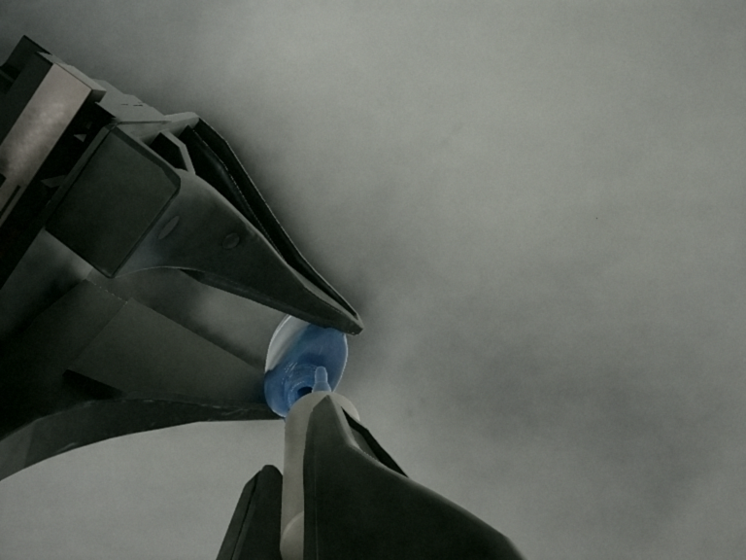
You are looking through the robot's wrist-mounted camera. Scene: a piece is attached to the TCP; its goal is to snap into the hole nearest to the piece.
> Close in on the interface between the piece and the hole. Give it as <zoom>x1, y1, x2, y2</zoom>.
<zoom>250, 290, 390, 430</zoom>
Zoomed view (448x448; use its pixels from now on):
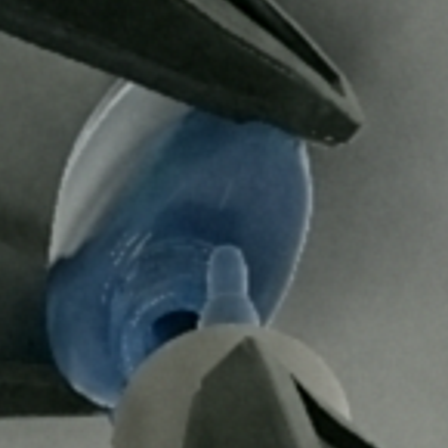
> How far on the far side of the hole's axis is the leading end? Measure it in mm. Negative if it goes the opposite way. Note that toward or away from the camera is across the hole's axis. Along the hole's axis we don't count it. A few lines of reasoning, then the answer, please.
Leading end at [226, 253], hole at [181, 344]
Gap along the axis ≈ 2.1 mm
Pushed straight in, it lands at [225, 245]
Its miss has a component of 97.5 px towards the camera
Scale that way ≈ 10.81 px/mm
Offset = 97.5 / 10.81 = 9.0 mm
So: -9.0
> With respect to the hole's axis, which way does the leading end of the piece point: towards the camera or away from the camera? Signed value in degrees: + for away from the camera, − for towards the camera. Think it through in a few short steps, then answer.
If it were straight, the piece would be seen about 21° from end-on
It's seen about 21° from end-on
Its rear end leans 21 - 21 = 0°
So: 0
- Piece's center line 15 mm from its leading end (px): [228, 323]
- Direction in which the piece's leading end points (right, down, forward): [-0.09, -0.23, 0.97]
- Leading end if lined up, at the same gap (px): [182, 354]
